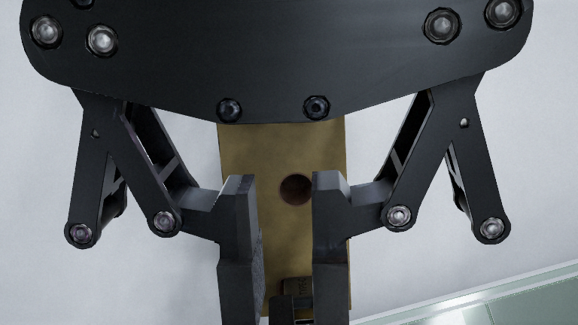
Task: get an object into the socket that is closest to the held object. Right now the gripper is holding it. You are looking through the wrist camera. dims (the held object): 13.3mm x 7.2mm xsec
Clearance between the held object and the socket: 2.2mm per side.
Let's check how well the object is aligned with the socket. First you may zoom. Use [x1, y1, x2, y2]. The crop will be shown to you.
[250, 205, 370, 325]
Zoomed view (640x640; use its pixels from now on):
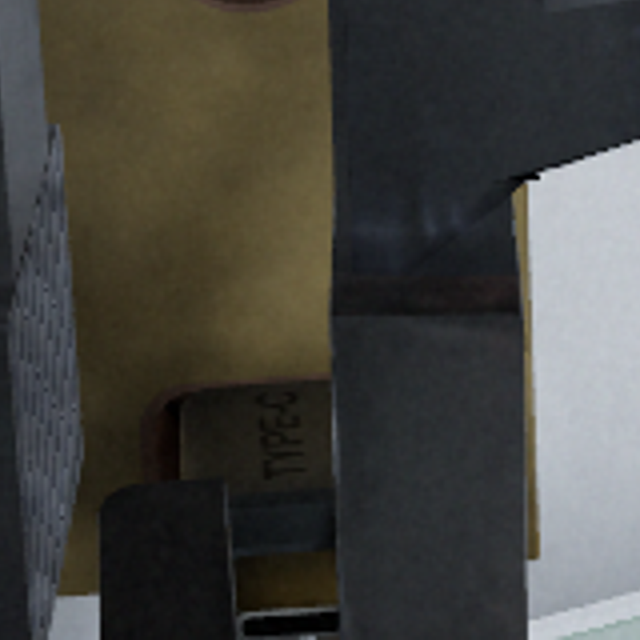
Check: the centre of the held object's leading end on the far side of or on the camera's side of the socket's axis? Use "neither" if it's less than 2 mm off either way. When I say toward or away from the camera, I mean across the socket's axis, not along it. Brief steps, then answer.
Leading end at (277, 430), socket at (282, 459)
Gap along the axis ≈ 1.6 mm
Pushed straight in, it lands at (275, 418)
Its miss has a component of 40.7 px towards the camera
Scale that way ≈ 12.71 px/mm
Offset = 40.7 / 12.71 = 3.2 mm
So: camera's side
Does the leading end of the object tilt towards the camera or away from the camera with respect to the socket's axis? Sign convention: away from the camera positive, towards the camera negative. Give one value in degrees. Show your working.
If it were straight, the object would be seen about 31° from end-on
It's seen about 26° from end-on
Its rear end leans 31 - 26 = 5° towards the camera, so its leading end points away from the camera
So: +5
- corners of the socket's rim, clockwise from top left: (150, 394), (405, 375), (412, 521), (162, 541)
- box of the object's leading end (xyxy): [177, 374, 376, 485]
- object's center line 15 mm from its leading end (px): (289, 535)
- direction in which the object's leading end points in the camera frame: [-0.03, -0.21, 0.98]
